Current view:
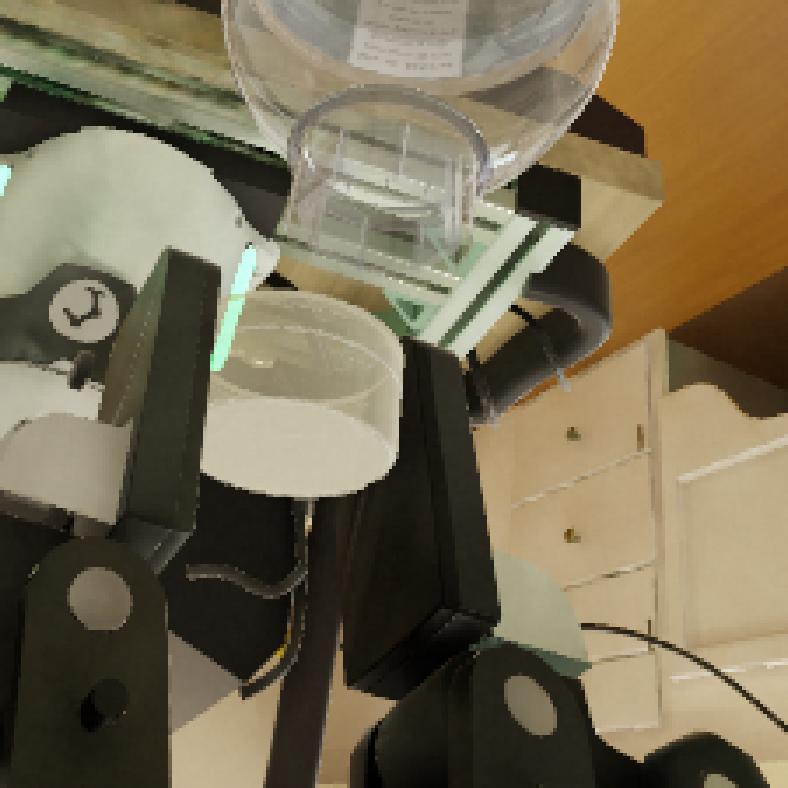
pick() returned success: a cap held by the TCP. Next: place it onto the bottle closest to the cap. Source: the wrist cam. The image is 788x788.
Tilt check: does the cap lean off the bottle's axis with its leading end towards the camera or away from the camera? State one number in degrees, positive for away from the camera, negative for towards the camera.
1
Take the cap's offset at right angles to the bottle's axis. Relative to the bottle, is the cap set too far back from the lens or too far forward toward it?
Too far back from the lens, 5.4 mm.
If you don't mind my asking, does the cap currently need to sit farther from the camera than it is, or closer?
closer
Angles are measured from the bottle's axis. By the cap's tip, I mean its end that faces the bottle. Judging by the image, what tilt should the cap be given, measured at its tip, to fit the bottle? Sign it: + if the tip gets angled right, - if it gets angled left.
5°
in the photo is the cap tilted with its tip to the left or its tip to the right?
left
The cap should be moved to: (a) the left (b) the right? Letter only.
b
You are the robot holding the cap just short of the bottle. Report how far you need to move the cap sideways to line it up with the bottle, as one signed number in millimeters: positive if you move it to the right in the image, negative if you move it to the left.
+7.8 mm
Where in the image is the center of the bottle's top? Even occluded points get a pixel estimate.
[377, 228]
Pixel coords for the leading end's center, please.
[292, 352]
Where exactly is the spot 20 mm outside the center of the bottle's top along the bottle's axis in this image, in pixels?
[356, 361]
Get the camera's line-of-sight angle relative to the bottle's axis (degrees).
53
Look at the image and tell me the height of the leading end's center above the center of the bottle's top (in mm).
17.5
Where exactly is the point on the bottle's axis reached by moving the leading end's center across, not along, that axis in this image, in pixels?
[359, 343]
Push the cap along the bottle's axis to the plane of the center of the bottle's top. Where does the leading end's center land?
[315, 241]
